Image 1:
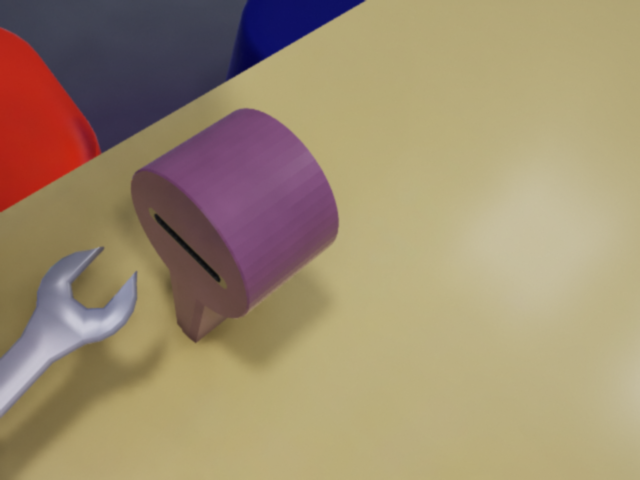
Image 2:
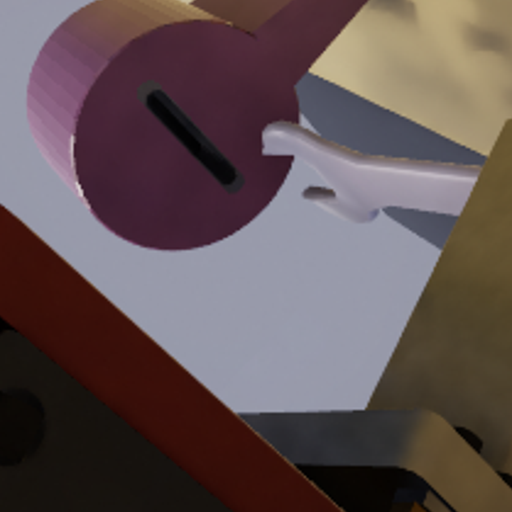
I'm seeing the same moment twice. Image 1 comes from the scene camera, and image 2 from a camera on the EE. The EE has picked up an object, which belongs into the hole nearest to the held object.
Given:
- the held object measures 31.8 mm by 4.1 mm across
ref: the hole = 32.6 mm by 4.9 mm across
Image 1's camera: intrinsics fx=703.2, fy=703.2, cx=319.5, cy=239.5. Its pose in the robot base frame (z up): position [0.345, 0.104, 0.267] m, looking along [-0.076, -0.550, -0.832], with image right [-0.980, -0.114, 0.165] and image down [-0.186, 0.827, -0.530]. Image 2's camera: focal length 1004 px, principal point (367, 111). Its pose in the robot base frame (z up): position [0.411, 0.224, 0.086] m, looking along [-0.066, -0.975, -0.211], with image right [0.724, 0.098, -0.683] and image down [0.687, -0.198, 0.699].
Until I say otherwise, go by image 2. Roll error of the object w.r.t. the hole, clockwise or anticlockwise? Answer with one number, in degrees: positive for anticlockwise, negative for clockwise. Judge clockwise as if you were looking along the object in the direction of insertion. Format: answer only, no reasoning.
-1

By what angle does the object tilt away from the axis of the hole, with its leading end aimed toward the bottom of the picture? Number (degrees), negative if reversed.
13

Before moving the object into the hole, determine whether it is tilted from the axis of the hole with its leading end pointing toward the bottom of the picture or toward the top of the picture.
Down

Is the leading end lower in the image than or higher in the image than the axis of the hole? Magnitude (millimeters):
Lower, 6 mm

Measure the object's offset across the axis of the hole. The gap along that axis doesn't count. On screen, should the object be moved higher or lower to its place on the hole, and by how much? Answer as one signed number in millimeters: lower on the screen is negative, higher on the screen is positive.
+6 mm

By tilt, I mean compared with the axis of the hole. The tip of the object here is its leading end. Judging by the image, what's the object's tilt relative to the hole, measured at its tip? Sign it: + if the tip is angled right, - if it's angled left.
-4°

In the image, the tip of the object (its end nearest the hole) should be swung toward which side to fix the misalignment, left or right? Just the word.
right
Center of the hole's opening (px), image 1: (186, 247)
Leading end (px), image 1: (121, 259)
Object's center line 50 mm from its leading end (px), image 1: (8, 378)
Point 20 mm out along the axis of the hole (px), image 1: (136, 282)
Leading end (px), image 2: (284, 169)
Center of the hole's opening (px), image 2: (193, 139)
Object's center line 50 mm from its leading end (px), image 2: (412, 185)
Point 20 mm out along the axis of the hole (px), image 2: (227, 164)
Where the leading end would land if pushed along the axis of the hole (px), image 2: (257, 150)
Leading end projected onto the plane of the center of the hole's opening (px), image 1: (158, 234)

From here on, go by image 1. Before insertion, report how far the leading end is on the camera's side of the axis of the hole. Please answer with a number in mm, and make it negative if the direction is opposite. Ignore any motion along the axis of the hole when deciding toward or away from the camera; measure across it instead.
-15
